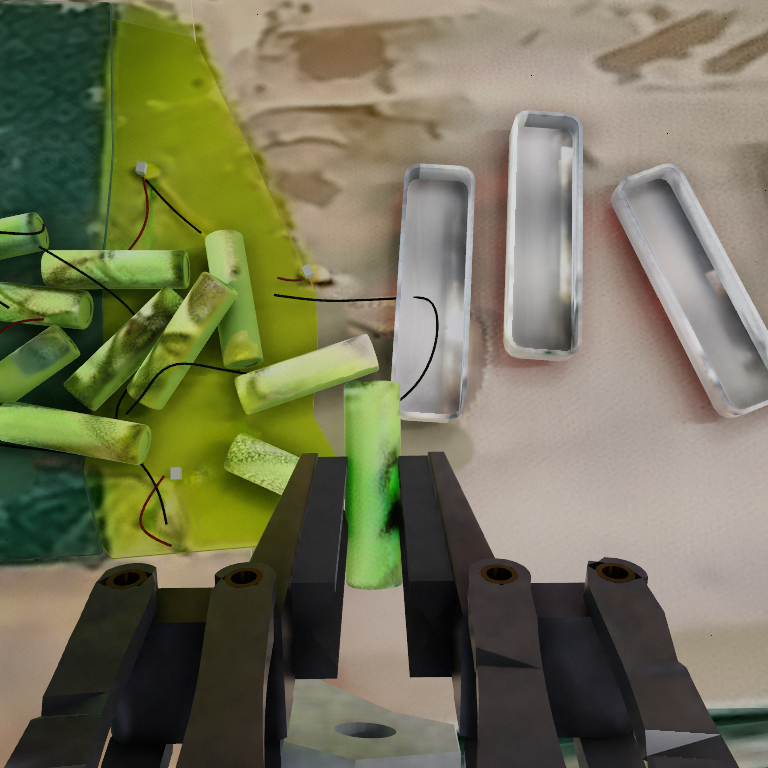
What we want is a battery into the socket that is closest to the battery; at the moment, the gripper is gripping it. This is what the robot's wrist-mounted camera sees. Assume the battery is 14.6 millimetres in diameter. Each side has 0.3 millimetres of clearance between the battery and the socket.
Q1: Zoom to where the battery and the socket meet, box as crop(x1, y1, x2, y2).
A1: crop(160, 328, 600, 768)
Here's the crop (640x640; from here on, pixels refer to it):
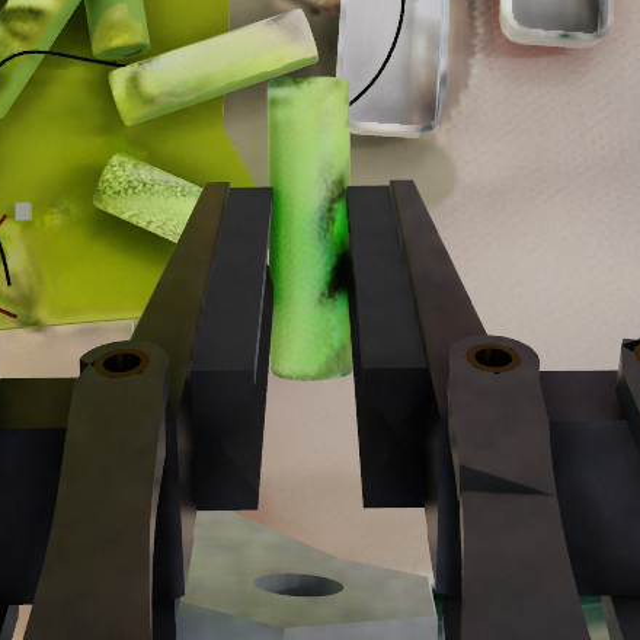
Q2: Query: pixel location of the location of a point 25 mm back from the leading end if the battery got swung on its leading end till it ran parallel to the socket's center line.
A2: (320, 230)
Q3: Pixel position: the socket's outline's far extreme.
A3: (299, 573)
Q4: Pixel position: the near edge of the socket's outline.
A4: (297, 596)
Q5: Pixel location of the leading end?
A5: (312, 373)
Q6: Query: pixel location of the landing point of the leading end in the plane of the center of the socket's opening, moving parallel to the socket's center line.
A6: (299, 584)
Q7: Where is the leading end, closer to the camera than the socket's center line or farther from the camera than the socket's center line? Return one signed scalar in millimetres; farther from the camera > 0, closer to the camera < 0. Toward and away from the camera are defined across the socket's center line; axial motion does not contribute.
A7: 0.2
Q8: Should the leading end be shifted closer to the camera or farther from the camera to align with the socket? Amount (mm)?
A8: 0.2 mm closer
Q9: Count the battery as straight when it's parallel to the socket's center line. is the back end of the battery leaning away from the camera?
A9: no
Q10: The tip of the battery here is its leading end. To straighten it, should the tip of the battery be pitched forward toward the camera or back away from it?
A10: The tip should be pitched forward toward the camera.
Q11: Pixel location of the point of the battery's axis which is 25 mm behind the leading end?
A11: (310, 230)
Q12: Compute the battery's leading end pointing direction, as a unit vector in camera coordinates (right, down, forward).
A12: [0.02, 1.00, -0.09]
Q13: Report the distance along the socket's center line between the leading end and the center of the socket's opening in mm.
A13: 34.4 mm
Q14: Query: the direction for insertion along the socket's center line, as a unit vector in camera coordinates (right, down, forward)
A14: [-0.06, 0.97, -0.23]
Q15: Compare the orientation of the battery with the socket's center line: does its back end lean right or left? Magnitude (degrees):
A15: 4.3 degrees left
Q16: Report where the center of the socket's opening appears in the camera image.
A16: (298, 584)
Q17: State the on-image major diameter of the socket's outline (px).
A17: 90
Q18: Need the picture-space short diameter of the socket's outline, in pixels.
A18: 23
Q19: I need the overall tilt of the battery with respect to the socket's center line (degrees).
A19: 9.3
